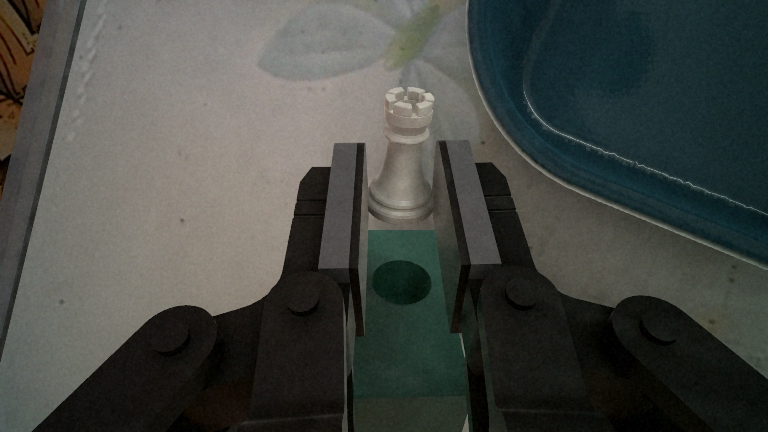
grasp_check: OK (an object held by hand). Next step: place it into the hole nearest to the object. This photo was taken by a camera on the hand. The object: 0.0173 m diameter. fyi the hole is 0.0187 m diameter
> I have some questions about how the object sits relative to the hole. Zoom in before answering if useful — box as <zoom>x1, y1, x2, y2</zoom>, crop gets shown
<zoom>180, 10, 600, 430</zoom>
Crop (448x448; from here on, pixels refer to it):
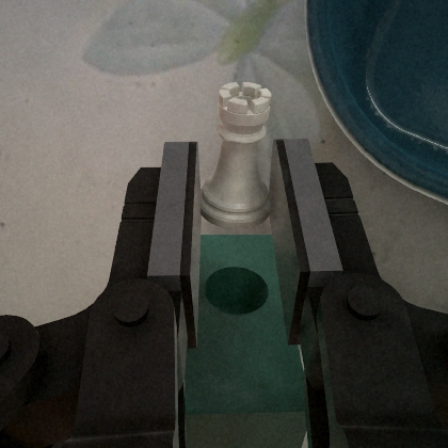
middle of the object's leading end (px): (233,207)
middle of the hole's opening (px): (236,289)
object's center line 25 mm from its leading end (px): (243,110)
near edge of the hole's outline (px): (234,314)
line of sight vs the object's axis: 53°
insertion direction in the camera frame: [-0.05, 0.78, 0.62]

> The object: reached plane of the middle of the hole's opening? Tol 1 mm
no
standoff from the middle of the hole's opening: 35 mm
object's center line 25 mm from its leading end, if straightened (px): (241,109)
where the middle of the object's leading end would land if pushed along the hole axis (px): (225,307)

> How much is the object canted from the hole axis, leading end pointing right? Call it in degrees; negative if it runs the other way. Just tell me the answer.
-1

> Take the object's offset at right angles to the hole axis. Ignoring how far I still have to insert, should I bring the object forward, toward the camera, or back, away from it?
I should bring it back.

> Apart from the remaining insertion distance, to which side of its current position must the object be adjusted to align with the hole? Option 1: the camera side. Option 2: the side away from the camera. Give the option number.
2

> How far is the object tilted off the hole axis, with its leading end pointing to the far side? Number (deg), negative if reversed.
0
